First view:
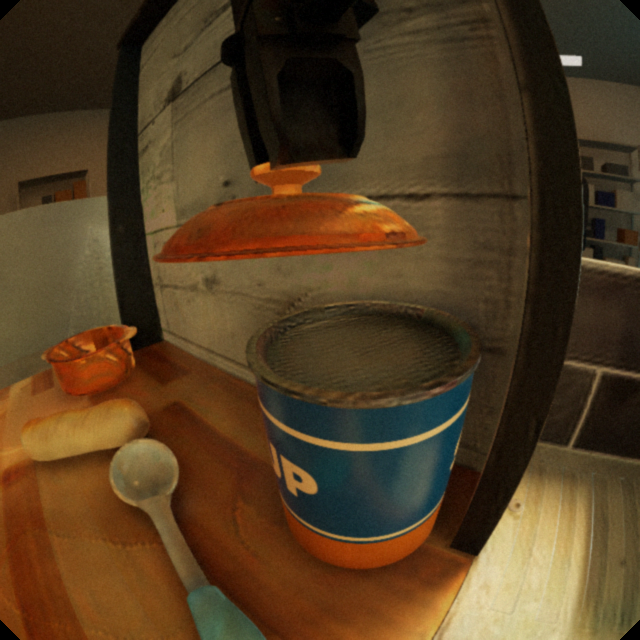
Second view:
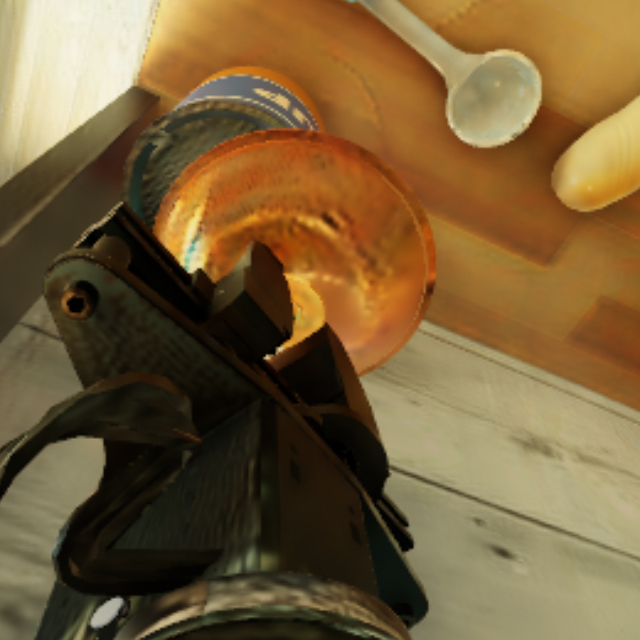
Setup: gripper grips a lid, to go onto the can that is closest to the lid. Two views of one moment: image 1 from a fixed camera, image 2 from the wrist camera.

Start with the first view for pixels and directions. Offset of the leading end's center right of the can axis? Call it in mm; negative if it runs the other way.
-20.3

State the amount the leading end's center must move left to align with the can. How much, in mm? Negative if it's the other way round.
-20.3

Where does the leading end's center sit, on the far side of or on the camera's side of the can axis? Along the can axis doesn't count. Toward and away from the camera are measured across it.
far side

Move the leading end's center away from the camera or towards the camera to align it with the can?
towards

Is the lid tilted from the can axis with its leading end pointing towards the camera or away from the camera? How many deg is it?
1° towards

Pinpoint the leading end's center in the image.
(289, 242)

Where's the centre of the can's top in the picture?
(363, 332)

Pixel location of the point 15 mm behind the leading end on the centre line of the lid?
(286, 195)

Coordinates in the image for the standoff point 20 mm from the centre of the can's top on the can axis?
(361, 262)

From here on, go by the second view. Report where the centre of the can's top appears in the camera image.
(223, 209)

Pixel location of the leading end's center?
(291, 274)

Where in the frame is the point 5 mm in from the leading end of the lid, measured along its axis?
(290, 281)

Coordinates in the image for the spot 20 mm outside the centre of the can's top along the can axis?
(213, 232)

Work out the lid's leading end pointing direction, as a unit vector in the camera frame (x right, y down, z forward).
[0.08, -0.54, 0.84]

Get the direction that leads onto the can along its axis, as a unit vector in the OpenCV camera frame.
[0.05, -0.52, 0.85]

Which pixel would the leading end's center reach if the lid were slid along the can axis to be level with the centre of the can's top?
(296, 240)

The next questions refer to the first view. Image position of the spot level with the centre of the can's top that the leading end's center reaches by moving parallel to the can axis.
(296, 318)

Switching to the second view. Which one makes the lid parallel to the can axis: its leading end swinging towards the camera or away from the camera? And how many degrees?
1° away
